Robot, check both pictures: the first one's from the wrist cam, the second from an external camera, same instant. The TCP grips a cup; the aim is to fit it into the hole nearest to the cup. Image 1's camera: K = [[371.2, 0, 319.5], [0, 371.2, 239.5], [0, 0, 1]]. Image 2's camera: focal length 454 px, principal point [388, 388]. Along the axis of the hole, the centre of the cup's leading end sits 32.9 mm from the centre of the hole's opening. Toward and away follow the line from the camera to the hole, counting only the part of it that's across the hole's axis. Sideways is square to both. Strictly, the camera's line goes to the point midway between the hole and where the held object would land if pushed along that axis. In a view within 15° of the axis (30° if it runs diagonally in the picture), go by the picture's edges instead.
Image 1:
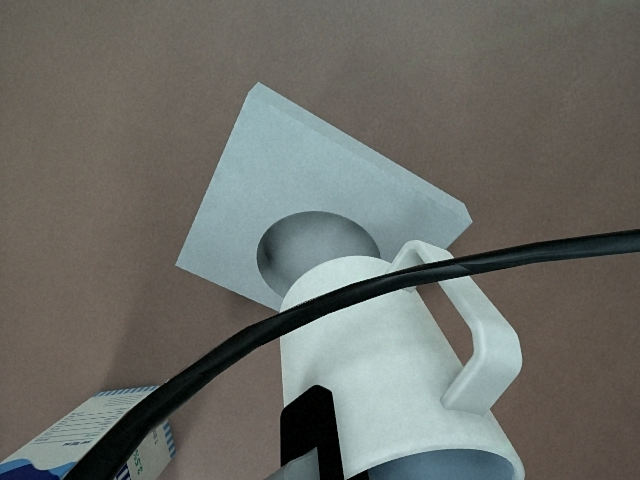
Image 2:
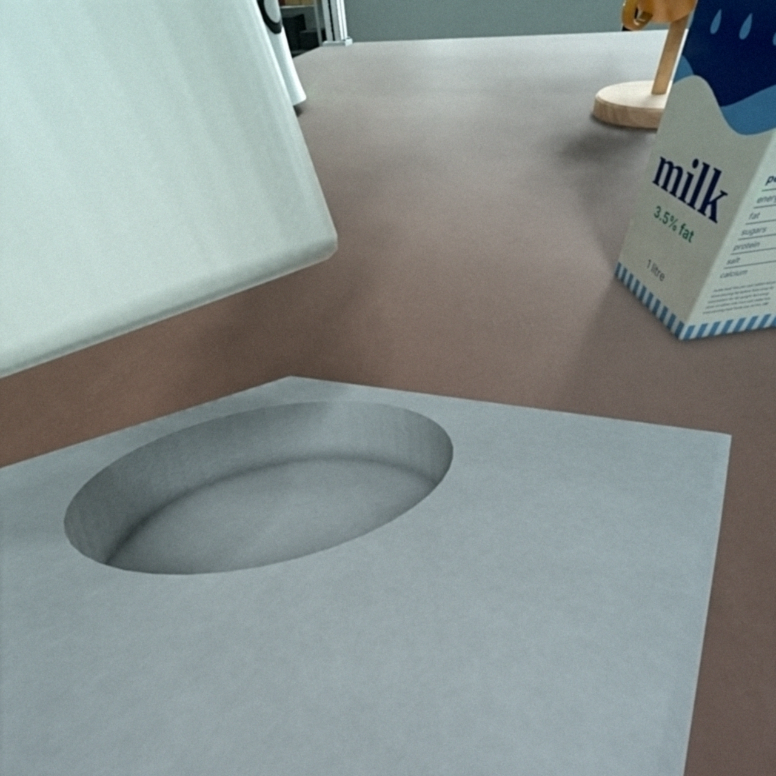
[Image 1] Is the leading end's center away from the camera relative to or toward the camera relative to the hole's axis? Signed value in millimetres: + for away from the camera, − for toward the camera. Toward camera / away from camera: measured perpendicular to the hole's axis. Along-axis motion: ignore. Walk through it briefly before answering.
Image 1: leading end at [347, 310], hole at [318, 264]
Image 2: leading end at [179, 313], hole at [275, 455]
Let g be the gap along the axis, d the offset away from image 1's camera, and s the offset to the right in image 1
s ≈ 20.2 mm
In image 1 it looks 23.7 mm out along the axis: 0.64 g + 0.77 d - 0.05 s = 23.7
In image 2 it looks 35.8 mm out along the axis: 0.93 g + 0.33 d + 0.18 s = 35.8
Solving: g = 32.9 mm, d = 4.7 mm
So: 4.7
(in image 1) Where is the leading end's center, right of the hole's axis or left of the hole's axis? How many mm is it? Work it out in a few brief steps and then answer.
Leading end at [347, 310], hole at [318, 264]
Gap along the axis ≈ 32.9 mm
Pushed straight in, it lands at [348, 273]
Its miss has a component of 31.3 px right
Scale that way ≈ 1.55 px/mm
Offset = 31.3 / 1.55 = 20.2 mm
So: Right, 20.2 mm
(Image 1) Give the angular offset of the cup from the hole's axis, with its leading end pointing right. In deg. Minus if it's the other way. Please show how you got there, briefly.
Leading end at [347, 310]
50 mm back along its center line: [370, 383]
If it were straight, that would be at [344, 389]
The difference has a component of 25.2 px right
At about 2.17 px/mm, that's 25.2 / 2.17 = 11.6 mm
Its rear end leans asin(11.6 / 50) = 13° that way, so its leading end points left
So: -13
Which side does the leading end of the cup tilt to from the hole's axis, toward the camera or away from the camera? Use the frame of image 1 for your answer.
Away
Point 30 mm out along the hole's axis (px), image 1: [313, 297]
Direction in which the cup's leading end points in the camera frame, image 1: [-0.15, -0.51, 0.85]
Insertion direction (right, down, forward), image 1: [0.09, -0.58, 0.81]
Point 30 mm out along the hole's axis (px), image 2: [252, 324]
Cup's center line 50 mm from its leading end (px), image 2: [60, 69]
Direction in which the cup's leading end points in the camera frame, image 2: [0.33, 0.90, 0.29]
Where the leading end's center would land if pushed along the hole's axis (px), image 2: [208, 447]
